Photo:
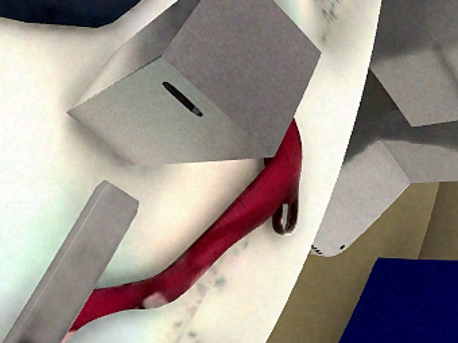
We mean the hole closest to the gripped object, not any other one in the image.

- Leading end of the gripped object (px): (122, 191)
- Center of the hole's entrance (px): (182, 99)
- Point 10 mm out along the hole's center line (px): (161, 131)
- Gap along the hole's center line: 26.7 mm
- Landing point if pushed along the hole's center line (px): (183, 101)
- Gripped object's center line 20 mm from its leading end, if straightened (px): (70, 263)

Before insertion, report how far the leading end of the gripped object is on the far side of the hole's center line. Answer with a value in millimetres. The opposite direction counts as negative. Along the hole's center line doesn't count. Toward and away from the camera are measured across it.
0.7
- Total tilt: 5°
